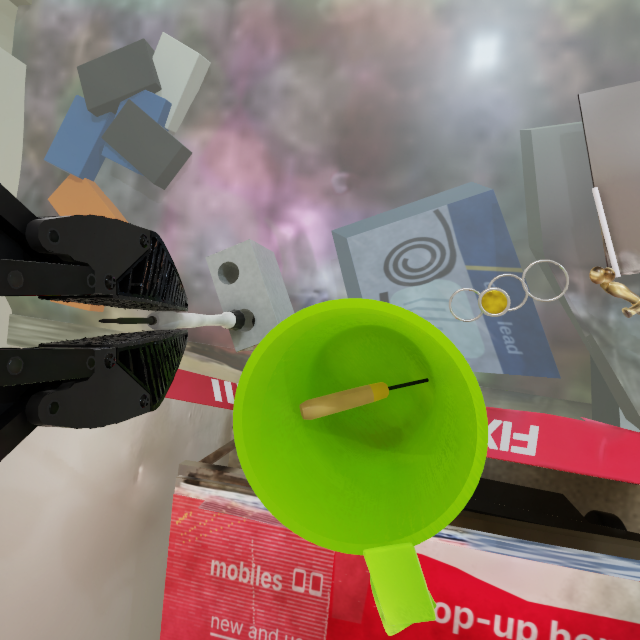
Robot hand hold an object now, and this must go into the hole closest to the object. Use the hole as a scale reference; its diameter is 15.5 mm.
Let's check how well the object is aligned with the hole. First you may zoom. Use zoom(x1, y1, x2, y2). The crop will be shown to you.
zoom(180, 260, 280, 360)
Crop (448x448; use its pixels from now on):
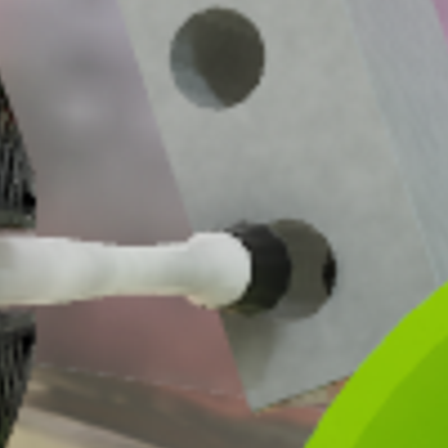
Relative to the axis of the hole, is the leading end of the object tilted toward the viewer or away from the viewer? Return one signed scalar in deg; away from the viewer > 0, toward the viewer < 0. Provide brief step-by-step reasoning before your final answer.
If it were straight, the object would be seen about 23° from end-on
It's seen about 22° from end-on
Its back end leans 23 - 22 = 1° toward the viewer, so its leading end points away from the viewer
So: 1
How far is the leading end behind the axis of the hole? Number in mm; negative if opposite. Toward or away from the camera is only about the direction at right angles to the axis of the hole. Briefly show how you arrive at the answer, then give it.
Leading end at [250, 269], hole at [286, 270]
Gap along the axis ≈ 3.3 mm
Pushed straight in, it lands at [258, 269]
Its miss has a component of 28.1 px away from the viewer
Scale that way ≈ 6.27 px/mm
Offset = 28.1 / 6.27 = 4.5 mm
So: 4.5
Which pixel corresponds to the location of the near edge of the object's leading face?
[295, 270]
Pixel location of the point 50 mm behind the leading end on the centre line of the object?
[93, 270]
